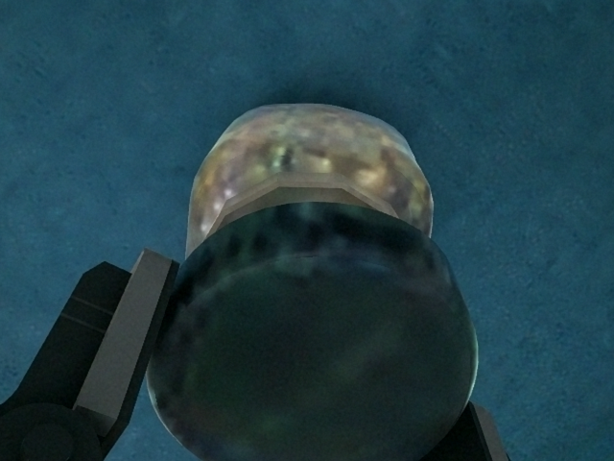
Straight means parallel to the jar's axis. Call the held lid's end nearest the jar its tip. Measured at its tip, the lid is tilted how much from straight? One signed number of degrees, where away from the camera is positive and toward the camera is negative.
-14°

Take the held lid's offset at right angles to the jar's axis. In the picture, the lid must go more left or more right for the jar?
More left
